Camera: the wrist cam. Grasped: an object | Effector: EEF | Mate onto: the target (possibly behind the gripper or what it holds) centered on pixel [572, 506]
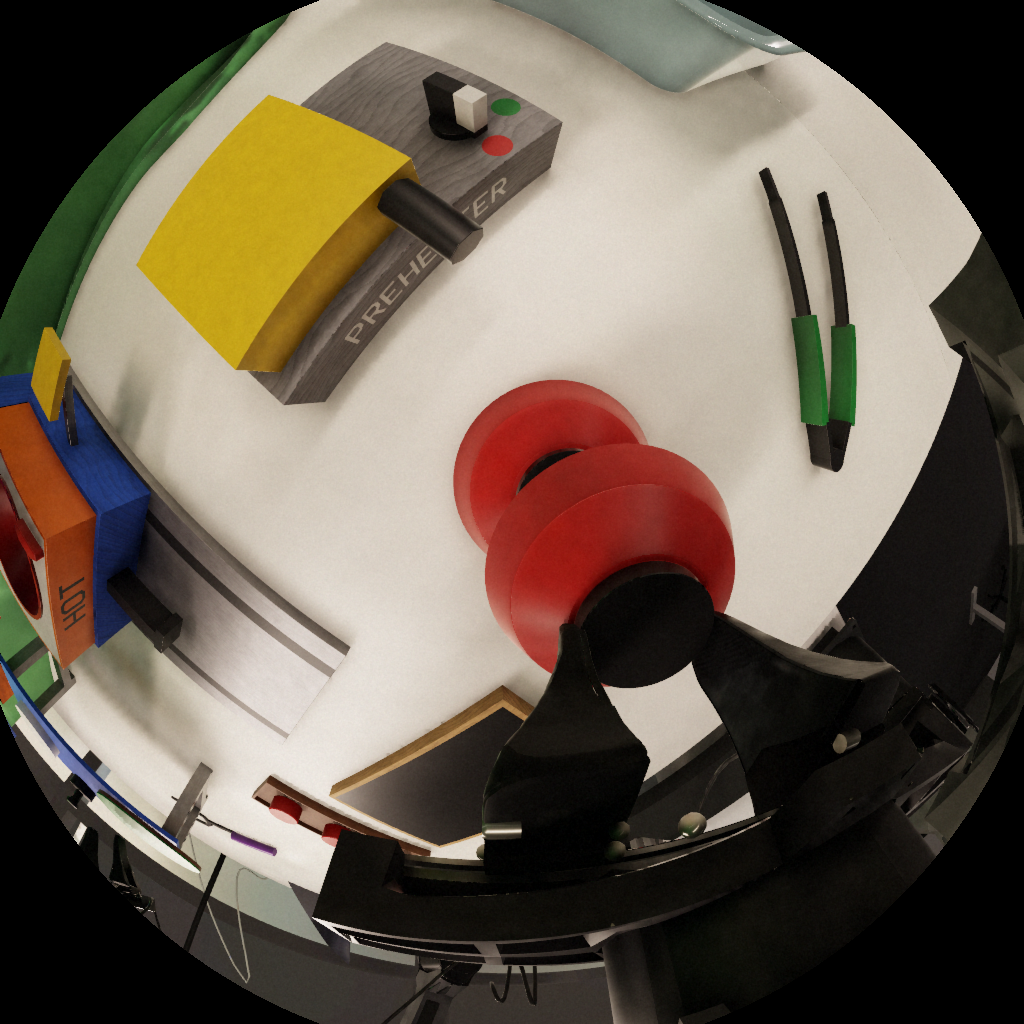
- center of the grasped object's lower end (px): x=618, y=576
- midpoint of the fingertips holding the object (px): x=638, y=640
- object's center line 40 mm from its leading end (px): x=649, y=637
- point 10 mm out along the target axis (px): x=577, y=514
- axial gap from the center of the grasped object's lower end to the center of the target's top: 1.63 cm
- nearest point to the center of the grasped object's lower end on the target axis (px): x=581, y=519
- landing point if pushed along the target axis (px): x=607, y=559
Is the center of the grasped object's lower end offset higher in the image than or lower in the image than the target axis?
lower
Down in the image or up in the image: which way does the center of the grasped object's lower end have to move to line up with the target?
up
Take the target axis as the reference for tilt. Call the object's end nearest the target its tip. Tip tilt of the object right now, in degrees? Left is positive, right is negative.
-2.0°
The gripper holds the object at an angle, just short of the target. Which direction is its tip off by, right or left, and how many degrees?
Right, 2.0 degrees
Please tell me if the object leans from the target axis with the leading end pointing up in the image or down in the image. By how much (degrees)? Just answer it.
up, 2.1°
